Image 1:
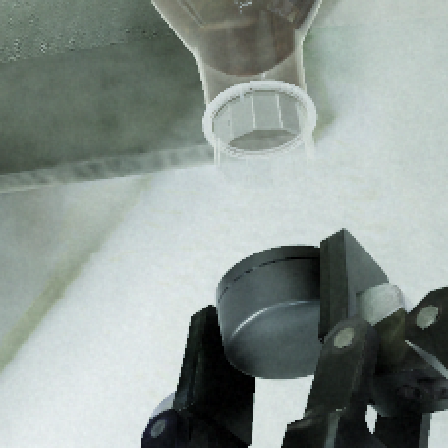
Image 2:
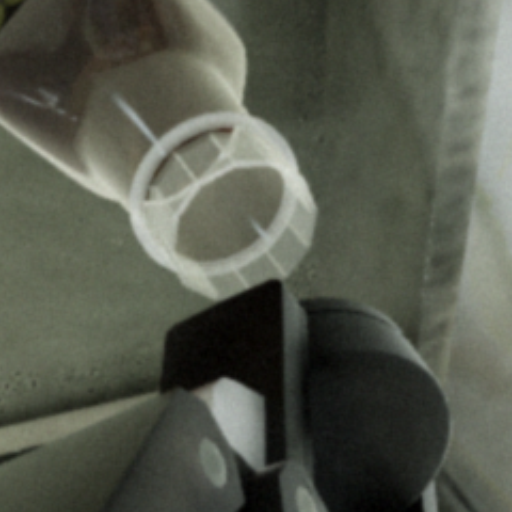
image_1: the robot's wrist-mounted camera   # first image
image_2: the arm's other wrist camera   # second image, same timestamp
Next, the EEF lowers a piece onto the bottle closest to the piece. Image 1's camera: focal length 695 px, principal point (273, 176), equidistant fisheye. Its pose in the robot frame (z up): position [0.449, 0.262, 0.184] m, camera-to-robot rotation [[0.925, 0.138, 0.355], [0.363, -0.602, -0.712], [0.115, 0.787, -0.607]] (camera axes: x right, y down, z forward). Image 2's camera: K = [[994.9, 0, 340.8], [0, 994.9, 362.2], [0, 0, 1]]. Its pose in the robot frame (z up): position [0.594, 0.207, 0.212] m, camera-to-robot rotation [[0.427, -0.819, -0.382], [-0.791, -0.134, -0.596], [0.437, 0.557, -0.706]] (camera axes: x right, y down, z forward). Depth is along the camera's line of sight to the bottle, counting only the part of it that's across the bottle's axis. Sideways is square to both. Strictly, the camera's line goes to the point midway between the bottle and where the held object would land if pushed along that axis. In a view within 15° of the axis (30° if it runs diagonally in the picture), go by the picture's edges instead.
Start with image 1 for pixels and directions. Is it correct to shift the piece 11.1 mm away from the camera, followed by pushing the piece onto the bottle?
No. Swing the piece's tail end 4° left and 6° away from the camera, pivoting on its leading end. Then make that move, and guide it straight on.

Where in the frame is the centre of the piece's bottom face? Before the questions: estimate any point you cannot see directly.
(284, 289)

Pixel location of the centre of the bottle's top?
(265, 159)

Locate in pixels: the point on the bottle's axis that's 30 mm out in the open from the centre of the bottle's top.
(276, 235)

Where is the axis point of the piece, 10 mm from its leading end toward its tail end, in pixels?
(291, 319)

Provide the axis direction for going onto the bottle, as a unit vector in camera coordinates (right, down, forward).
[-0.11, -0.79, 0.61]

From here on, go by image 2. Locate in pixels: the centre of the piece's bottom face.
(302, 396)

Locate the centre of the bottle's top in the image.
(244, 232)

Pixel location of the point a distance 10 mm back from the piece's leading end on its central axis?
(322, 430)

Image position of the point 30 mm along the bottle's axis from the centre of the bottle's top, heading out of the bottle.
(303, 306)

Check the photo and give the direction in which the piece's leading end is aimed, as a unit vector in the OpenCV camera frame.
[-0.34, -0.53, 0.78]

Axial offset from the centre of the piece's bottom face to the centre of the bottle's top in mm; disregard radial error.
54.5 mm

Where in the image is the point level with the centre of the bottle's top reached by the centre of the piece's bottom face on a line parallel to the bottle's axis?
(194, 242)

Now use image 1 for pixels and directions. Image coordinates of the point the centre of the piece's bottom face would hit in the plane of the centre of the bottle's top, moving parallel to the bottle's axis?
(263, 137)
